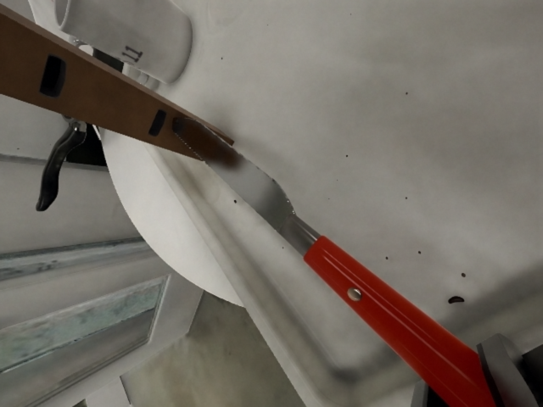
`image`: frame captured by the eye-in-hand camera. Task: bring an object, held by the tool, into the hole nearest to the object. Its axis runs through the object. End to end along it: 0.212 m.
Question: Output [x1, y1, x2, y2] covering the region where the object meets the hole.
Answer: [120, 80, 220, 180]
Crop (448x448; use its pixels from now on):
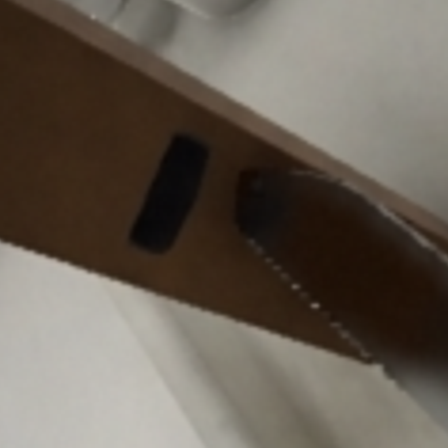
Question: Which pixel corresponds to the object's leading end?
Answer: [240, 179]
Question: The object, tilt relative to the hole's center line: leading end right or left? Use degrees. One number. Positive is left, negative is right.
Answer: 2
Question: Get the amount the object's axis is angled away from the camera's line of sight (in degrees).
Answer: 30
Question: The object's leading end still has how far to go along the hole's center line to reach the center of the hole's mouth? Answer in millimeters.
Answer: 1 mm
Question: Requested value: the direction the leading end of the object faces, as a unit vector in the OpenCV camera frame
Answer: [-0.69, -0.59, 0.42]
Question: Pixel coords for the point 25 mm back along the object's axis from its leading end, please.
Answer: [322, 249]
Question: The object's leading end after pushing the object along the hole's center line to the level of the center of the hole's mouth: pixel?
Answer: [237, 176]
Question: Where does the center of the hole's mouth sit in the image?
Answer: [172, 196]
